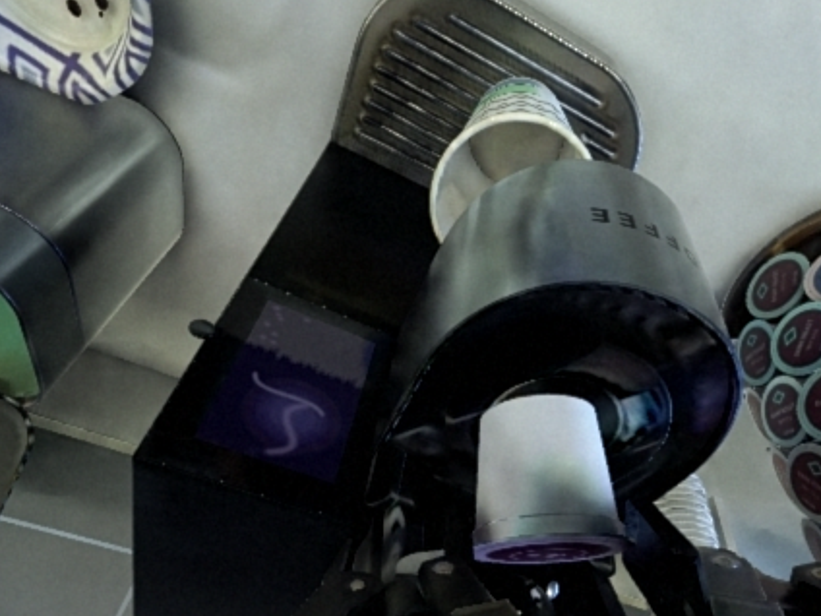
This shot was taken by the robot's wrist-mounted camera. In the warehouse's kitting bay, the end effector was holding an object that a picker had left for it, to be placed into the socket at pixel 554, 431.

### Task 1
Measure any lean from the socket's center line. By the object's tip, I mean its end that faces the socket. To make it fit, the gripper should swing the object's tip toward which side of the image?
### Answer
Right

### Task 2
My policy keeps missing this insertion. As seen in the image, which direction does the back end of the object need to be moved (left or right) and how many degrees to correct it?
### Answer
Left, 3 degrees

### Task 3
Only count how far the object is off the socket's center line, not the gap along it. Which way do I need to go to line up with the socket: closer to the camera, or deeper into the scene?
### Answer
Deeper into the scene.

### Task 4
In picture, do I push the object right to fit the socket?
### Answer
Yes

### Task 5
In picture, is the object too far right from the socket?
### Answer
No

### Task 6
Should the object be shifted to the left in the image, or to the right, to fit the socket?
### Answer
It should be shifted to the right.

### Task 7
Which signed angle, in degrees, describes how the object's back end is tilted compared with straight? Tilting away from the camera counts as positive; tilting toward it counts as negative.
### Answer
+22°

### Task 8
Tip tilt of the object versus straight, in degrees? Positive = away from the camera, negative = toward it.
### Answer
-22°

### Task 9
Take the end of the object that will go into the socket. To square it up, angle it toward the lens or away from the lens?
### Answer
Away from the lens
